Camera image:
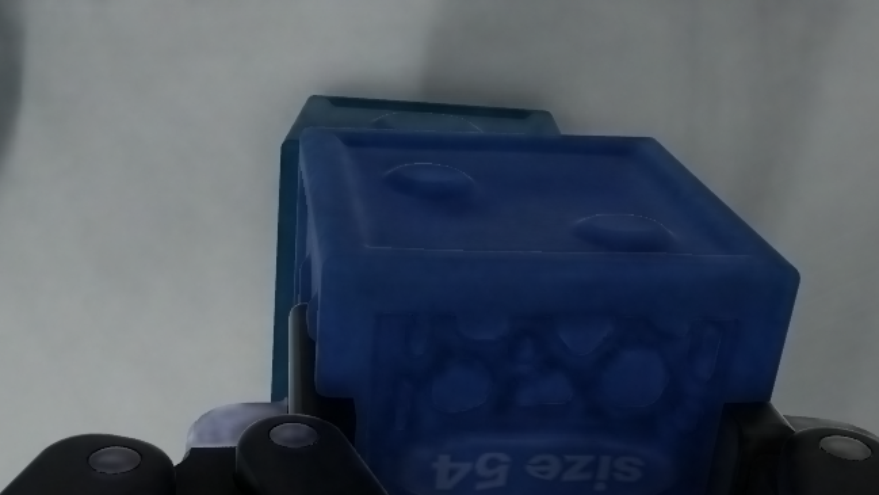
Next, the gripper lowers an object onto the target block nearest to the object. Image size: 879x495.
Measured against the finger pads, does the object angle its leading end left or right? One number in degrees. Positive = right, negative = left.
-1

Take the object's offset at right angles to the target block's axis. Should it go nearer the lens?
No

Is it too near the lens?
Yes

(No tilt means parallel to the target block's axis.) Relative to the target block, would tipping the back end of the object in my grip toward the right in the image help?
No

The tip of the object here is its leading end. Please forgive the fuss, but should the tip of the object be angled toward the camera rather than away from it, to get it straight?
No

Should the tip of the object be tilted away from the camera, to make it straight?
Yes
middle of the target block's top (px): [416, 294]
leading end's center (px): [461, 294]
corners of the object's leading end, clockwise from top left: [299, 124], [657, 133], [601, 442], [287, 437]
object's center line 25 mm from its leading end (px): [488, 367]
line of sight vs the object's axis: 26°
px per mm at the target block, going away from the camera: 5.0
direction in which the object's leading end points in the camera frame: [-0.03, -0.47, 0.88]
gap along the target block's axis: 36 mm
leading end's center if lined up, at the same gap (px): [416, 361]
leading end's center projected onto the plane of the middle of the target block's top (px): [455, 236]
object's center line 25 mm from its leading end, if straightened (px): [467, 350]
